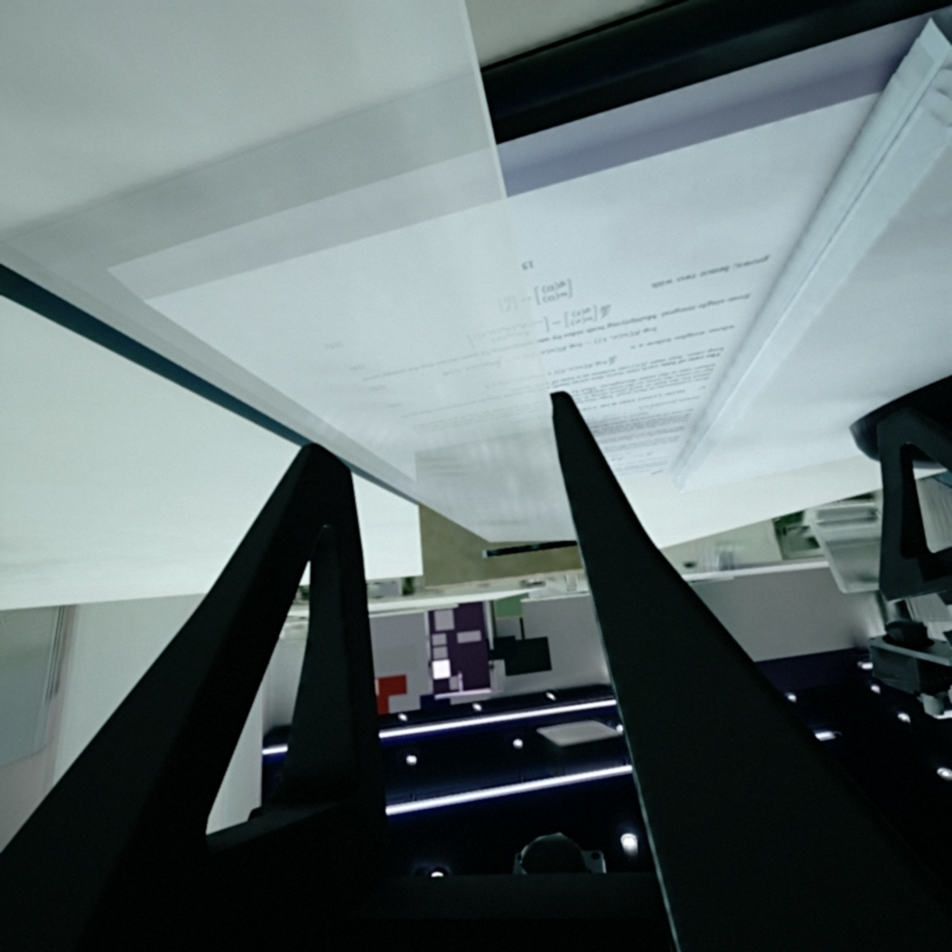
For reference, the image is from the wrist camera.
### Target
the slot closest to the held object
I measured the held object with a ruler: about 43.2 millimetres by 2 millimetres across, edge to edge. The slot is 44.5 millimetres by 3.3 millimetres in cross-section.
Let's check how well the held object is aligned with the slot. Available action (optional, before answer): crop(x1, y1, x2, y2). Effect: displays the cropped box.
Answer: crop(400, 400, 600, 600)
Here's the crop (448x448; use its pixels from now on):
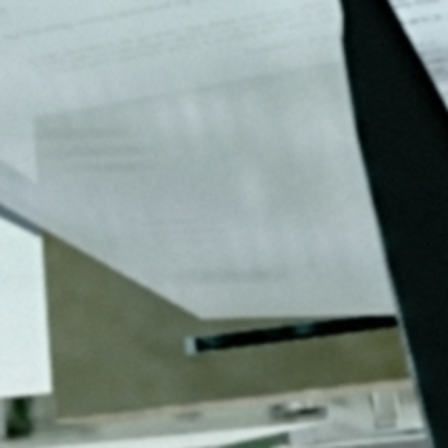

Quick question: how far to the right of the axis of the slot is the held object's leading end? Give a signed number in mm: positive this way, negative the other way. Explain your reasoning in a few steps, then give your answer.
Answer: Leading end at (300, 311), slot at (294, 332)
Gap along the axis ≈ 2.9 mm
Pushed straight in, it lands at (302, 313)
Its miss has a component of 8.6 px to the right
Scale that way ≈ 4.62 px/mm
Offset = 8.6 / 4.62 = 1.9 mm
=> 1.9

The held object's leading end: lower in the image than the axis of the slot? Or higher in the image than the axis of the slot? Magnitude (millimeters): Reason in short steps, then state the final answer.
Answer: Leading end at (300, 311), slot at (294, 332)
Gap along the axis ≈ 2.9 mm
Pushed straight in, it lands at (302, 313)
Its miss has a component of 18.9 px toward the top of the picture
Scale that way ≈ 4.65 px/mm
Offset = 18.9 / 4.65 = 4.1 mm
=> Higher, 4.1 mm

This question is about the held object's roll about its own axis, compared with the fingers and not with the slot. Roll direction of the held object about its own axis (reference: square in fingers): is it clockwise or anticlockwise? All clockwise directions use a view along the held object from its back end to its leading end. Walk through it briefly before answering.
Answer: Across its leading end, its midline runs from (201, 313) to (403, 309)
Square in the fingers, that would run from (202, 326) to (402, 295)
So it's rolled about 7° clockwise
=> Clockwise

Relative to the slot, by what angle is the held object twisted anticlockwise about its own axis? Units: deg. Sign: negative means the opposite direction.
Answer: -6

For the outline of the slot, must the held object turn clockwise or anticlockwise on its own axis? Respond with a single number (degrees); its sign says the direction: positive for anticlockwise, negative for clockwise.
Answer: 6
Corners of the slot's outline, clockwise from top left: (193, 337), (397, 310), (399, 326), (195, 352)
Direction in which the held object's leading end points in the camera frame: [0.23, 0.25, 0.94]
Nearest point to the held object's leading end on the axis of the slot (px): (292, 330)
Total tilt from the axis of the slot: 1°
